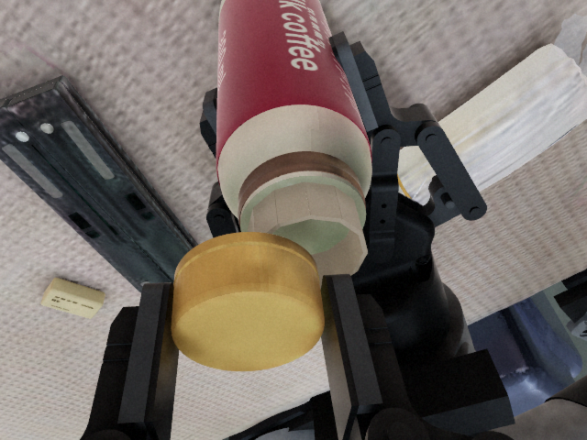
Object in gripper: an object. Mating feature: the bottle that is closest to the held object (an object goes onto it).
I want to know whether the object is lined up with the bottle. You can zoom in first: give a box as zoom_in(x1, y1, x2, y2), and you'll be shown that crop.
zoom_in(20, 80, 380, 440)
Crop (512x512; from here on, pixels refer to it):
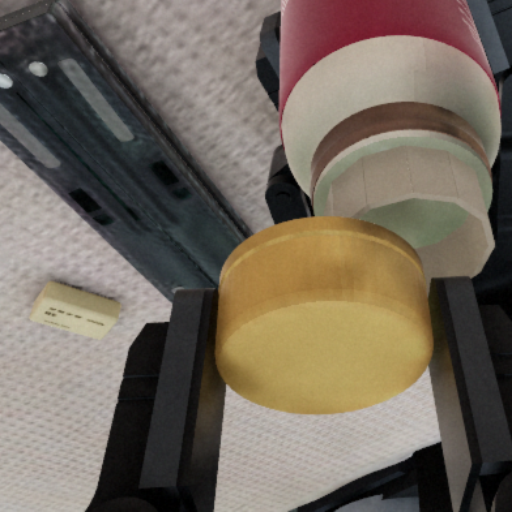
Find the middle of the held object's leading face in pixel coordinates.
(323, 284)
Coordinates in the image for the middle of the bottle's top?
(411, 252)
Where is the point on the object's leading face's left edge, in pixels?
(222, 295)
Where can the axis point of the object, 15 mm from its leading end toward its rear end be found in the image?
(325, 350)
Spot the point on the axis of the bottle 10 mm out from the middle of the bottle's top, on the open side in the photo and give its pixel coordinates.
(418, 292)
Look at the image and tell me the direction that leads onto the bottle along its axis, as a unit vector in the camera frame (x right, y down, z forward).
[-0.10, -0.71, 0.70]
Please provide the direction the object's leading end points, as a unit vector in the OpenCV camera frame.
[-0.09, -0.71, 0.70]
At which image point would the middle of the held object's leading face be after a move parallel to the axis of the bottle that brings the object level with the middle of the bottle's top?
(323, 267)
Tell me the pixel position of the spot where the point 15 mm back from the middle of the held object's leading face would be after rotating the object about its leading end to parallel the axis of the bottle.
(326, 350)
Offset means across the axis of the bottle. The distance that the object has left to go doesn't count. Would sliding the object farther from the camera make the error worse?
Yes
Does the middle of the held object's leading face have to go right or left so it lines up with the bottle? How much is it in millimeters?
Right, 18.0 mm
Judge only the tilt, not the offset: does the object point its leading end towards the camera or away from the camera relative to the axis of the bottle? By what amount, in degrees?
0 degrees
